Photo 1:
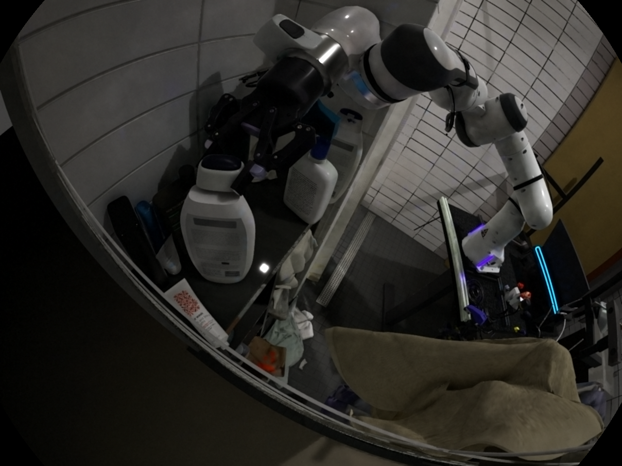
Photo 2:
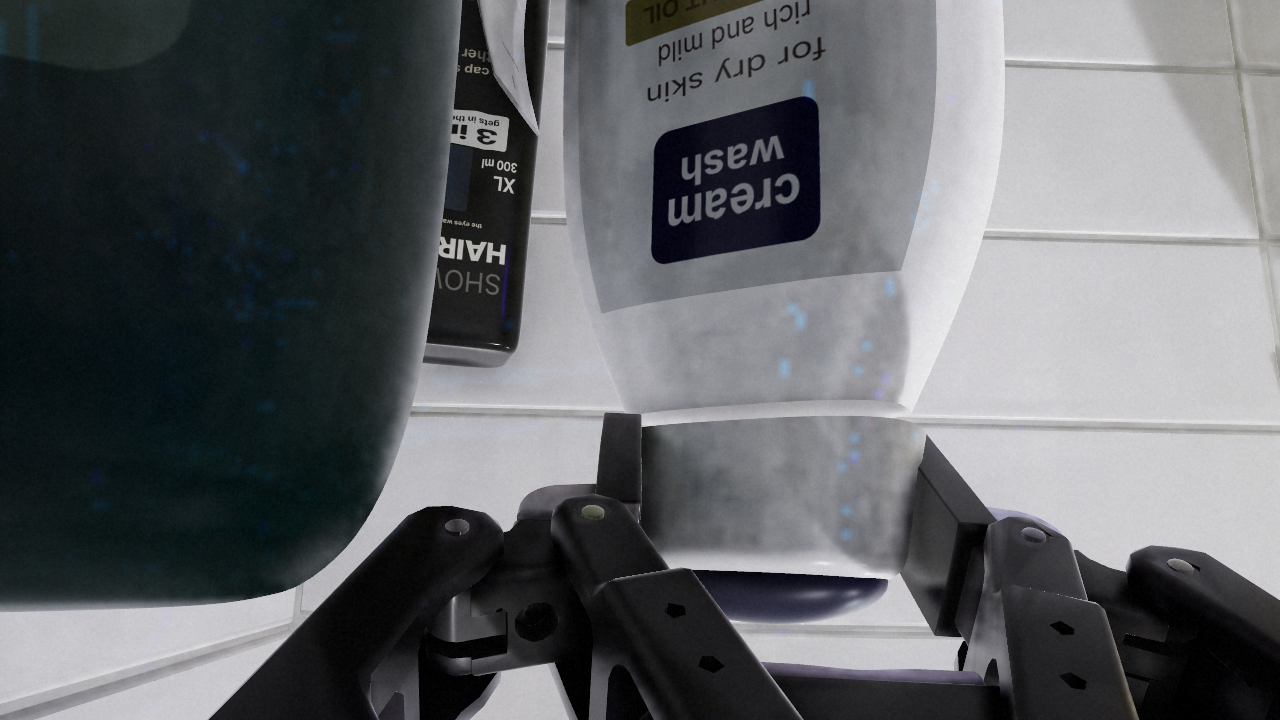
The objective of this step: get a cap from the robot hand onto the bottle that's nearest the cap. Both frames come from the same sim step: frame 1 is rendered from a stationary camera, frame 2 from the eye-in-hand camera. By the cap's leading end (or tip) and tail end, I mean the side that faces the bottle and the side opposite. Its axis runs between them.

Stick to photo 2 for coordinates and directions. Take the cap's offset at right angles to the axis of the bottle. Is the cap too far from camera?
No
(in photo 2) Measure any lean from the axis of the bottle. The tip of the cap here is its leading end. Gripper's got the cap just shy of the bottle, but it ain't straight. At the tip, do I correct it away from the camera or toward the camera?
Toward
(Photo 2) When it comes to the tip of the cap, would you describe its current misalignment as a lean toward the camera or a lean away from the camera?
Away
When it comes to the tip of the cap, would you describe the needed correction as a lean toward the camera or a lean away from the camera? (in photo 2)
Toward
